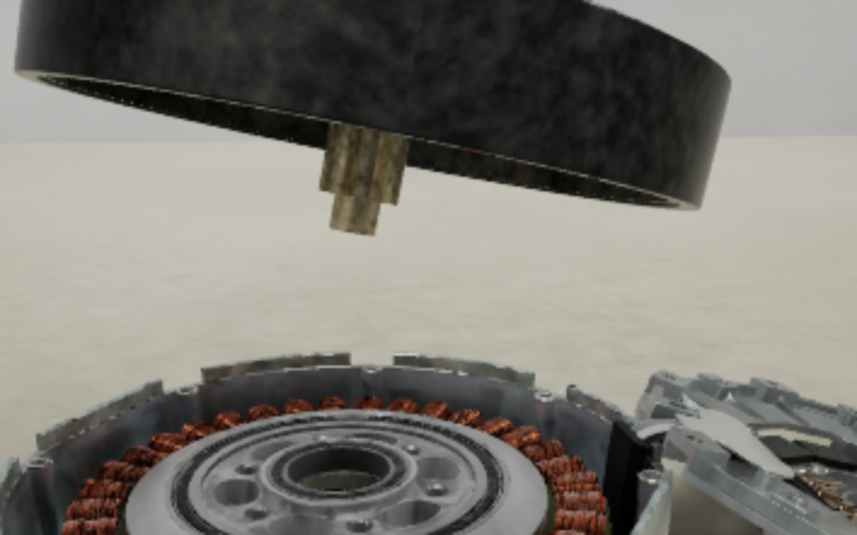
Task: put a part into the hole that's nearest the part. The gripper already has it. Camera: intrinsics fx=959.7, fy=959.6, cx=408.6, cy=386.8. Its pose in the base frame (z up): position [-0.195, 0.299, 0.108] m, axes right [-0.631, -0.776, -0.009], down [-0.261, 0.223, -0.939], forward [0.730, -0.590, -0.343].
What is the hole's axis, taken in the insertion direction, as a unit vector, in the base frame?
[0.00, 0.00, -1.00]
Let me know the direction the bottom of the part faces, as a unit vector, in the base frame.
[0.01, 0.25, -0.97]
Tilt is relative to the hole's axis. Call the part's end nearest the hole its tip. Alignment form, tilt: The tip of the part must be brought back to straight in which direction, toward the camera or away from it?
The tip must be brought back 8° away from the camera.
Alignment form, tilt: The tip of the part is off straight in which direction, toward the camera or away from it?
The tip is off straight by 8° toward the camera.
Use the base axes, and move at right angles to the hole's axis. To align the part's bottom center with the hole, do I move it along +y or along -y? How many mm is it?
1.4 mm +y
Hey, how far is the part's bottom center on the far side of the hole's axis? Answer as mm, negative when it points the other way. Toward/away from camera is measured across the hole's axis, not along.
-1.8
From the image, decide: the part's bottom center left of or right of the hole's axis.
right
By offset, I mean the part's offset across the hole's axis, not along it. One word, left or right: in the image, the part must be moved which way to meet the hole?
left
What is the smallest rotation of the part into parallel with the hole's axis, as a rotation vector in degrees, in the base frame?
[-14, 0, 0]
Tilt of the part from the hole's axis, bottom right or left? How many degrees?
12° left
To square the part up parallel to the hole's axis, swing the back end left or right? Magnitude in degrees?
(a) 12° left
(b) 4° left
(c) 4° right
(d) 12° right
a
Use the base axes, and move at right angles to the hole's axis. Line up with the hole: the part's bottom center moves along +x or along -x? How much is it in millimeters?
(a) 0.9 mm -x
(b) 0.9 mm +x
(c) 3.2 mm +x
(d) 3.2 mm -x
c
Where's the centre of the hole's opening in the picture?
(338,468)
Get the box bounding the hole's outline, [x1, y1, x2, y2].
[287, 447, 390, 491]
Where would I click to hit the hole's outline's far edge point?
(338,447)
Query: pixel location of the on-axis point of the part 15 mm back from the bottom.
(372,116)
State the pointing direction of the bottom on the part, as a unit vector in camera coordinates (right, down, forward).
[-0.19, 0.96, 0.19]
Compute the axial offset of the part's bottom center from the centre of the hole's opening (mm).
35.0
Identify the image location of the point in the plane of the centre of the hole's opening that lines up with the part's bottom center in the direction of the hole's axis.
(359,472)
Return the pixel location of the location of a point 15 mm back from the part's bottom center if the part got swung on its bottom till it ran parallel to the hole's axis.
(348,114)
